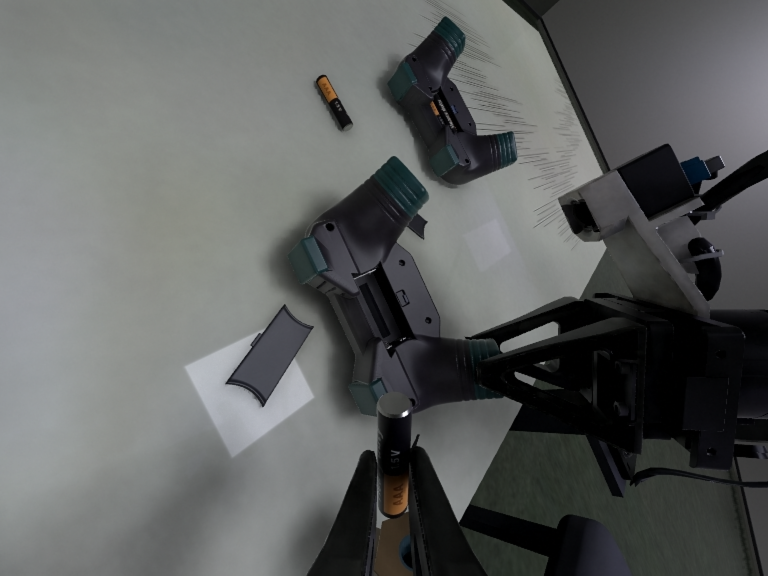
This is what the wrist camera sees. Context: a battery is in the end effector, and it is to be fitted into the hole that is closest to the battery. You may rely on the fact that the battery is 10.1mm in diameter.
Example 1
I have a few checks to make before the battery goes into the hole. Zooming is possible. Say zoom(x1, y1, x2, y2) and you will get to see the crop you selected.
zoom(240, 366, 450, 576)
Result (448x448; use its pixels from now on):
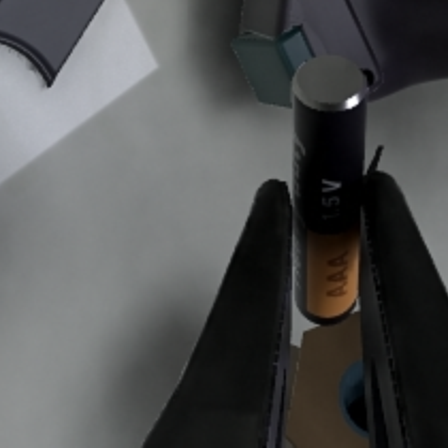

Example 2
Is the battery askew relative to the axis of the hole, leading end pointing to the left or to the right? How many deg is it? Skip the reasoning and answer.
0.3° left

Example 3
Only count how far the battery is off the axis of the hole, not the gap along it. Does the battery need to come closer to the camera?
No.

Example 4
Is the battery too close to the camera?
Yes.

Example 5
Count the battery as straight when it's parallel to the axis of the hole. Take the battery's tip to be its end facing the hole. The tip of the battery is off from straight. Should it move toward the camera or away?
away

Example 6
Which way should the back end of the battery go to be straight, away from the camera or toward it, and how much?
Toward the camera, 1.8 degrees.
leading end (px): (325, 297)
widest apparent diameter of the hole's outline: 71 px
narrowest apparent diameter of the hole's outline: 58 px
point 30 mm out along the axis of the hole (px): (379, 295)
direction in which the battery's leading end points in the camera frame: [0.00, 0.93, 0.38]
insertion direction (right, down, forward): [0.01, 0.91, 0.41]

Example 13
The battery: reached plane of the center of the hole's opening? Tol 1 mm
no
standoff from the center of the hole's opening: 34.7 mm
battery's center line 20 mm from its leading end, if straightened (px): (326, 212)
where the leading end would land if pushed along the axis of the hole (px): (324, 417)
